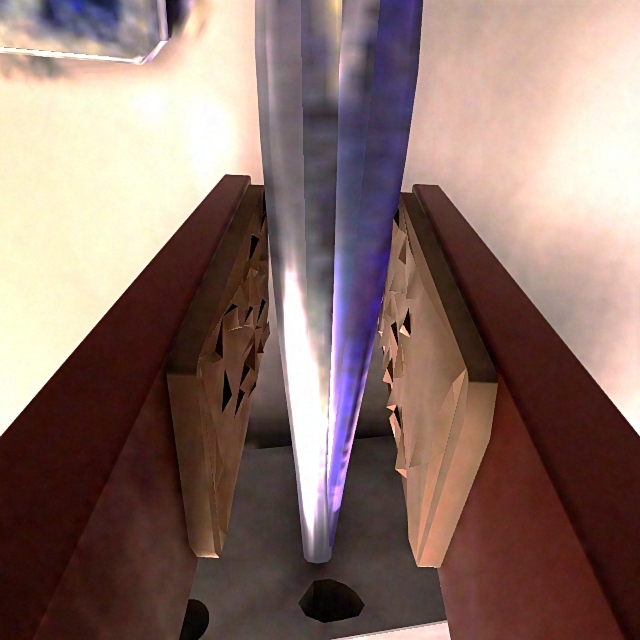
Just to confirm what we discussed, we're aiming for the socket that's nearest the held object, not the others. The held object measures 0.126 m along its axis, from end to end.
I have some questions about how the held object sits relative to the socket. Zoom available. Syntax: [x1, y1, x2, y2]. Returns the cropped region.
[230, 430, 440, 640]
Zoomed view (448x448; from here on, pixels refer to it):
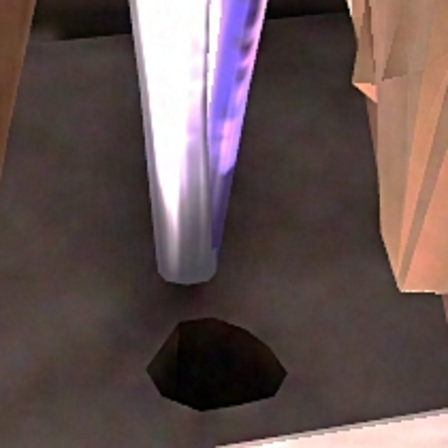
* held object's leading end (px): (187, 270)
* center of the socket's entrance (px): (214, 361)
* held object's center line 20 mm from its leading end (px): (191, 145)
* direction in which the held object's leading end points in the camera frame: [-0.02, 0.84, 0.54]
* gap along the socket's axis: 1.8 mm
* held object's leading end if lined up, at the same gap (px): (215, 351)
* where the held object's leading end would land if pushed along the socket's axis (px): (186, 280)
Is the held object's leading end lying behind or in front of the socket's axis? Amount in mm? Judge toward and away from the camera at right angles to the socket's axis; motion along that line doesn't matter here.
7.9 mm behind
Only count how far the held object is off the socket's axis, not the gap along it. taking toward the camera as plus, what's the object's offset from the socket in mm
-7.9 mm
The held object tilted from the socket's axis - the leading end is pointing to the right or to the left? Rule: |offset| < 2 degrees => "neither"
neither
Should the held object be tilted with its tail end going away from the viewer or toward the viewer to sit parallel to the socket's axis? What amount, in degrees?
1.2 degrees away
